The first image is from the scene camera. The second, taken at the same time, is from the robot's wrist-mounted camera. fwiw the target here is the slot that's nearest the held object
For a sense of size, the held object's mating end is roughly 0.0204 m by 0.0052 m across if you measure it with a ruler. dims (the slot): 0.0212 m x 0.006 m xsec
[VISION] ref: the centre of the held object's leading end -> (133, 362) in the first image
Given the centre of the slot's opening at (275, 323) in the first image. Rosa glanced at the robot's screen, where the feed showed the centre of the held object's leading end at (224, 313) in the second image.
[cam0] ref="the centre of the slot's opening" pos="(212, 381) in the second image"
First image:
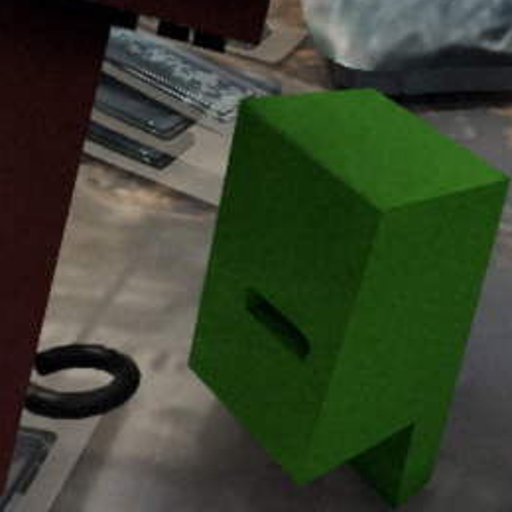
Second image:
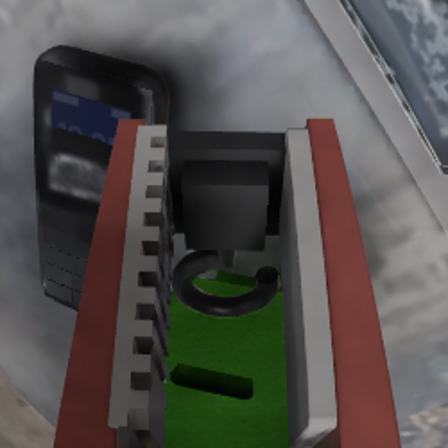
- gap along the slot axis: 29.1 mm
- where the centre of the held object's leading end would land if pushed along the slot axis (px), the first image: (265, 317)
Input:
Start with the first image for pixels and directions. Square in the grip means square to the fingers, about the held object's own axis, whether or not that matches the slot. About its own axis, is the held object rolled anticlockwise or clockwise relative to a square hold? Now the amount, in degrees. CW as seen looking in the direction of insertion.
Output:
clockwise, 2°
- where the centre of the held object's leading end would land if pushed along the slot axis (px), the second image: (225, 381)
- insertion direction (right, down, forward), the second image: [0.05, 0.79, 0.61]
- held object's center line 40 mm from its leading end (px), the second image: (225, 161)
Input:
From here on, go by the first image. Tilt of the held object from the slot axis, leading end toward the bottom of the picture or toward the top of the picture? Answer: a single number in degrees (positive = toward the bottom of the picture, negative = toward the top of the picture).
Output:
2
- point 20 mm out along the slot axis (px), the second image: (209, 338)
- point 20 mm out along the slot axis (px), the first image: (189, 353)
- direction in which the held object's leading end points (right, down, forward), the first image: [0.65, -0.15, 0.75]
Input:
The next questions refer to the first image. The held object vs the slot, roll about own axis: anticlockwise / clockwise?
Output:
anticlockwise
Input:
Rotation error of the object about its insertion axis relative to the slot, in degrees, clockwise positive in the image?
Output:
-13
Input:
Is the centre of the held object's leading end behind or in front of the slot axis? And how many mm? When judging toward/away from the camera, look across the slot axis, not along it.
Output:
behind, 2.7 mm
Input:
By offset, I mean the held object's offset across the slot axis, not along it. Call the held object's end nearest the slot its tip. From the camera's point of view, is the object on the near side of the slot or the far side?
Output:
The far side.
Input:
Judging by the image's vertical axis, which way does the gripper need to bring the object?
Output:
Down
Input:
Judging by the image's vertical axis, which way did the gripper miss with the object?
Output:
Up
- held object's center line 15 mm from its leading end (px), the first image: (47, 388)
